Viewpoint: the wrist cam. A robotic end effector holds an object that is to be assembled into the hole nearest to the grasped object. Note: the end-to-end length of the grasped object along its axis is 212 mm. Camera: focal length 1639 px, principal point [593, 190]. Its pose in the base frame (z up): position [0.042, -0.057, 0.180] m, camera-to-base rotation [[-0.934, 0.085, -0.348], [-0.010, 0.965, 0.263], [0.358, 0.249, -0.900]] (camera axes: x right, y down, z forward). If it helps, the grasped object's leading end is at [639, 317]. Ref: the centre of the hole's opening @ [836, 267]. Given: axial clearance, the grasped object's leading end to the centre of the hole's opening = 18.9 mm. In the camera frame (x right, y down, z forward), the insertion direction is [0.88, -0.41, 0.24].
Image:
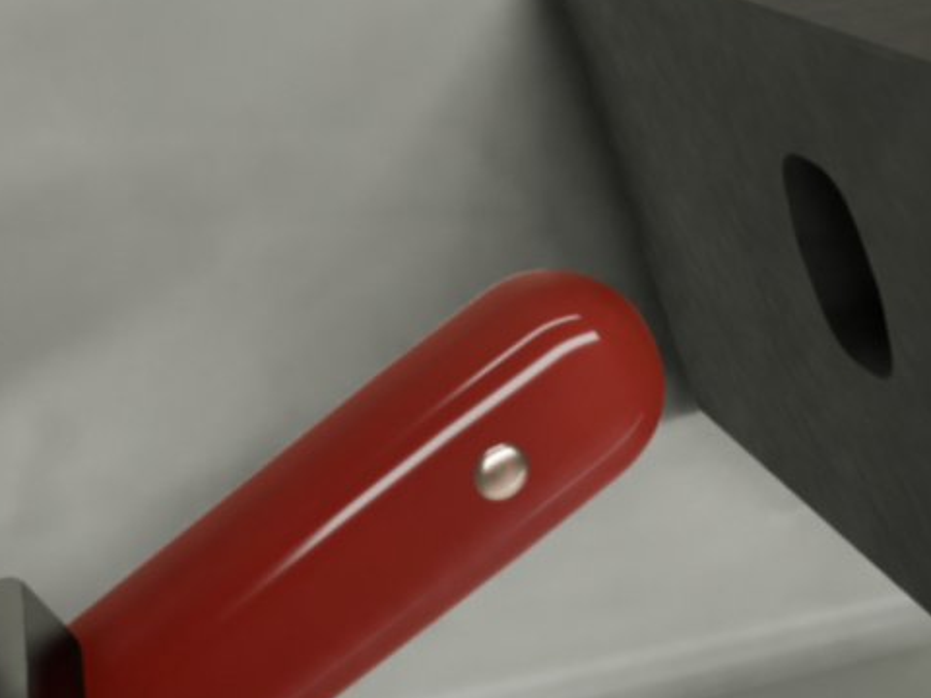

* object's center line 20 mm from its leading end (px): [442, 471]
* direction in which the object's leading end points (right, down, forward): [0.77, -0.58, 0.26]
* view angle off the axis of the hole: 70°
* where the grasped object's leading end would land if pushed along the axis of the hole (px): [836, 220]
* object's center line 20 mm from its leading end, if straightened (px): [414, 426]

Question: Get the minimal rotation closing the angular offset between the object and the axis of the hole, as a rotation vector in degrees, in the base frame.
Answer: [-2, 6, -10]

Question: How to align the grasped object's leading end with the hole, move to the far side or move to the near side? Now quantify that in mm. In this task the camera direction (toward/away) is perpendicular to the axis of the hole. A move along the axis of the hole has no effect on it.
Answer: 4.9 mm to the far side

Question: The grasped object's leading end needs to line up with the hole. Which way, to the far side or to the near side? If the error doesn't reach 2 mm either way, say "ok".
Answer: far side

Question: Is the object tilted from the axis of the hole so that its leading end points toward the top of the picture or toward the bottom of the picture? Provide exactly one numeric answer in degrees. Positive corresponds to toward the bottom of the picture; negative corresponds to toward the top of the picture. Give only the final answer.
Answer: -12

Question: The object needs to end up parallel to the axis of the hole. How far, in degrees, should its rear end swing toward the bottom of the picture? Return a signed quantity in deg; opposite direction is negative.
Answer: -12

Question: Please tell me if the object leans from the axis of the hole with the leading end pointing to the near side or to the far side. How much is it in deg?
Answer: 1° to the far side

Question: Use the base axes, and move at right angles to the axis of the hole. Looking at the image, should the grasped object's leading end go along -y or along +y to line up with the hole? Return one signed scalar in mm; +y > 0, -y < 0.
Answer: +5.1

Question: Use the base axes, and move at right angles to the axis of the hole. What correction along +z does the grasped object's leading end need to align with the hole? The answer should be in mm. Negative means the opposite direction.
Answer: -2.7

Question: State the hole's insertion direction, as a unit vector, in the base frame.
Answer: [-0.94, -0.34, 0.00]
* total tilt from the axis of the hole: 12°
